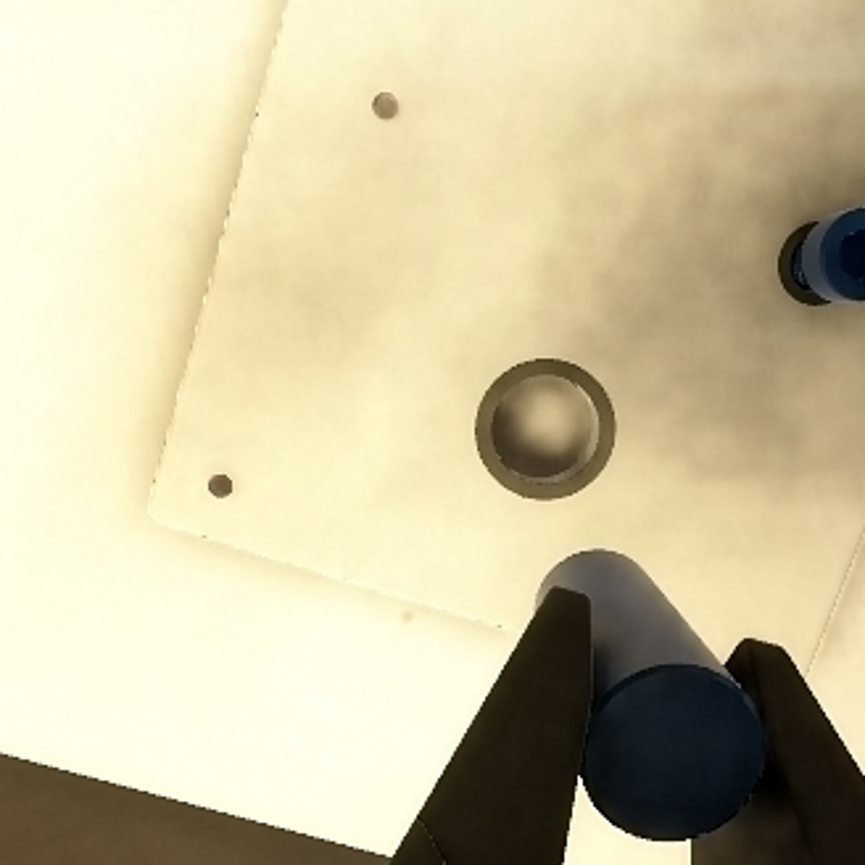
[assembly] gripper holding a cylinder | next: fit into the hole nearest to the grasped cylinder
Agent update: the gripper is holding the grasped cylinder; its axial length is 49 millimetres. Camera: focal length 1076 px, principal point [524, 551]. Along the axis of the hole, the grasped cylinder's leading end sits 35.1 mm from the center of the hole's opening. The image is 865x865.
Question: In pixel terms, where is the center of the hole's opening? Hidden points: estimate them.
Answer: [545, 430]

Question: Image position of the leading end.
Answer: [595, 609]

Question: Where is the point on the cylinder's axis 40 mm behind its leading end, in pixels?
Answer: [653, 718]

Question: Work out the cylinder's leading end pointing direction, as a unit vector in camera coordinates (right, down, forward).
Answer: [-0.07, -0.20, 0.98]

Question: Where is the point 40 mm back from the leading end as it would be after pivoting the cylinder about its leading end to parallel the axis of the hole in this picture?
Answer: [659, 721]

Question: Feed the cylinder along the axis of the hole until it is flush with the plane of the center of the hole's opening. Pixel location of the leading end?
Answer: [563, 553]

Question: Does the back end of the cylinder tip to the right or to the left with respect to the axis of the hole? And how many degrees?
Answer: left, 1°

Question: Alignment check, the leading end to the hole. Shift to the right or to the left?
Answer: left

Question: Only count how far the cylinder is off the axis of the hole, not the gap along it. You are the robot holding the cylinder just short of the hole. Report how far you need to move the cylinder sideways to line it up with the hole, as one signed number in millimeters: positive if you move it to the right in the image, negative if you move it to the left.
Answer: -2.9 mm

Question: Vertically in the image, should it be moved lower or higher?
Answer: Higher

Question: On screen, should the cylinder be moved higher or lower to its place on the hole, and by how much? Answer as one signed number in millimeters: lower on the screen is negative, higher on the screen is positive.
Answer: +19.7 mm
